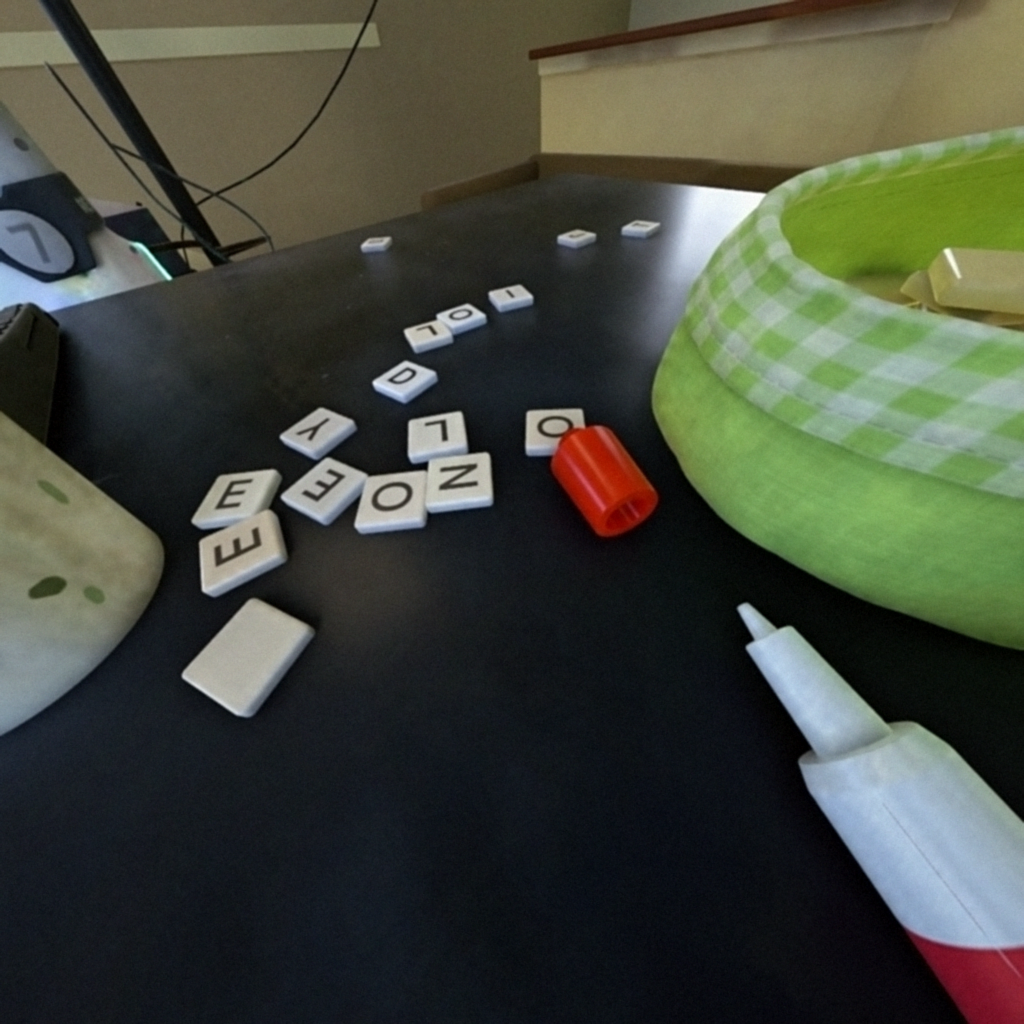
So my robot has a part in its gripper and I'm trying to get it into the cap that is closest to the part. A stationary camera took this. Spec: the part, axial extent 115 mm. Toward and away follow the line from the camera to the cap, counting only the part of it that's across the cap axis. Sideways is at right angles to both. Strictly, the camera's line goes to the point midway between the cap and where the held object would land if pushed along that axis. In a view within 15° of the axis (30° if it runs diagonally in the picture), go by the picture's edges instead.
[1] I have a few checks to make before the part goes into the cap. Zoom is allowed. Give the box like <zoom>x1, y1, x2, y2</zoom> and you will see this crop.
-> <zoom>530, 430, 930, 830</zoom>
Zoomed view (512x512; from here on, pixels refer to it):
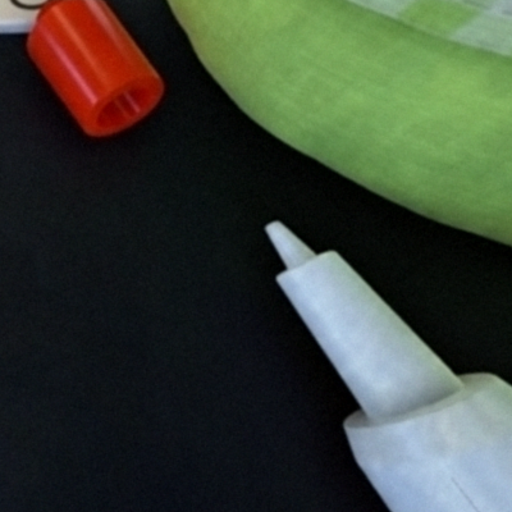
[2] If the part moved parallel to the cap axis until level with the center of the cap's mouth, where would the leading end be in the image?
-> (161, 91)
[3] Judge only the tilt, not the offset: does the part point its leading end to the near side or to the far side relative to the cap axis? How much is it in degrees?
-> Far side, 1°
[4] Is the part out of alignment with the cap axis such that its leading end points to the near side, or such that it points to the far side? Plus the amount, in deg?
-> Far side, 1°
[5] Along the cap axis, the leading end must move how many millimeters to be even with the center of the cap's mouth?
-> 27 mm
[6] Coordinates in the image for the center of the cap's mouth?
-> (123, 108)
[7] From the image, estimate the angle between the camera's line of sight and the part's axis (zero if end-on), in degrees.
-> 82°
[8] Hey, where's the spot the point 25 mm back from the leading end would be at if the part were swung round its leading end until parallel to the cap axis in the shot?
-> (440, 428)
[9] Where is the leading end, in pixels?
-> (271, 223)
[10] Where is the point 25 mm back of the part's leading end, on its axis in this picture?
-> (438, 430)
